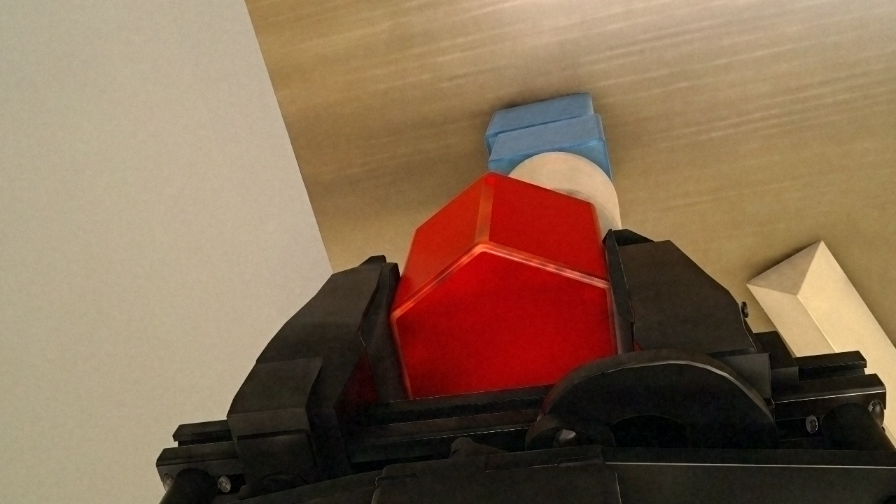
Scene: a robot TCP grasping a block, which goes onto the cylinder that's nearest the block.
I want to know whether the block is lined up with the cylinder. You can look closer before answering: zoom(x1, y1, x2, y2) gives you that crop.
zoom(300, 124, 680, 504)
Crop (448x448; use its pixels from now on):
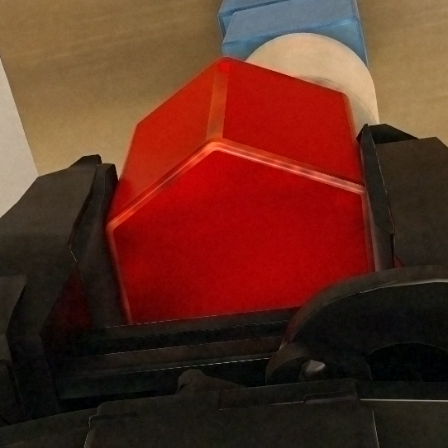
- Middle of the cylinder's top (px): (300, 153)
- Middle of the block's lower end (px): (247, 165)
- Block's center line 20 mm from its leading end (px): (245, 214)
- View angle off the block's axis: 23 degrees
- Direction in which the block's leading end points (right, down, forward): [0.09, -0.38, 0.92]
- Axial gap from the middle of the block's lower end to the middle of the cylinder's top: 3.3 mm
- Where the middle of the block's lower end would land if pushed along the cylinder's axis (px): (249, 158)
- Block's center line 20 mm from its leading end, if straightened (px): (238, 213)

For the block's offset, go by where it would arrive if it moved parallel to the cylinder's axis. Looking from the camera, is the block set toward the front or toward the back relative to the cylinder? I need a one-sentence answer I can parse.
It is set toward the back.

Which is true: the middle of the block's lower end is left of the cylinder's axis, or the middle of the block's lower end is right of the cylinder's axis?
Left

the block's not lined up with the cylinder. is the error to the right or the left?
to the left

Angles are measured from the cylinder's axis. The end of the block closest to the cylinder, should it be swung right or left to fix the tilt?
It should be swung right.

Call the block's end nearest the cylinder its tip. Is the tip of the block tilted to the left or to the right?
The tip is tilted to the left.
